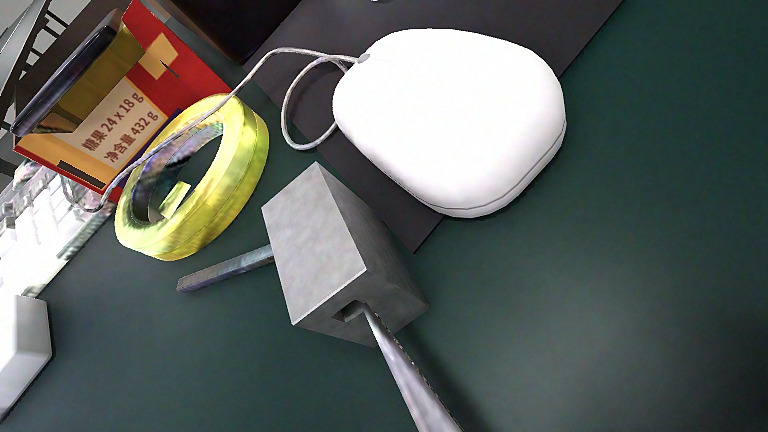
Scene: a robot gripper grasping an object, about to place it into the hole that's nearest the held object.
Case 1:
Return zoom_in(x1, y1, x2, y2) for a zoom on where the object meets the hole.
zoom_in(260, 220, 440, 400)
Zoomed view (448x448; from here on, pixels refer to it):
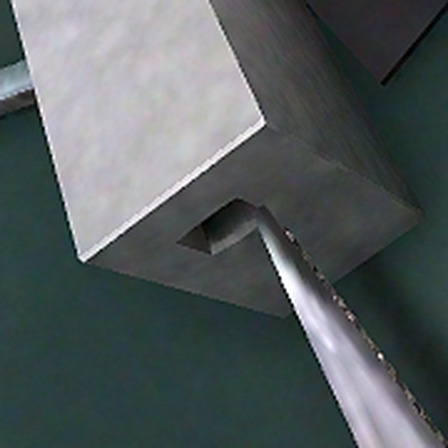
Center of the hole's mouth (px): [225, 228]
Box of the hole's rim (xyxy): [178, 197, 269, 255]
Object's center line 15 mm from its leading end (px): [339, 336]
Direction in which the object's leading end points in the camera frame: [-0.47, -0.56, 0.68]
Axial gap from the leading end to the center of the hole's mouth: 0.2 cm
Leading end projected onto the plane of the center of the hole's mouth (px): [264, 207]
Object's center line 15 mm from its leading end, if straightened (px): [326, 350]
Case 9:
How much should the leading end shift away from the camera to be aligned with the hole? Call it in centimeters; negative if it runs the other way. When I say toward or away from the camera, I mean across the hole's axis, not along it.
0.1
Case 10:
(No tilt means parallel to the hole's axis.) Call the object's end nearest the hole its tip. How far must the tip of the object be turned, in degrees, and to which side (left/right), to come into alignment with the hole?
6 degrees, right
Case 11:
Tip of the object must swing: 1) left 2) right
2
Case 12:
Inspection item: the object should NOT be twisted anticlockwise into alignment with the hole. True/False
False
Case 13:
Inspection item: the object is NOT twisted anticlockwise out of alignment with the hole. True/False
True
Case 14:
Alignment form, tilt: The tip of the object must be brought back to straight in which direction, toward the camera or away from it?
The tip must be brought back 6° toward the camera.
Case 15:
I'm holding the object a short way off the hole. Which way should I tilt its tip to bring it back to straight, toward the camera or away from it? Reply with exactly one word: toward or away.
toward
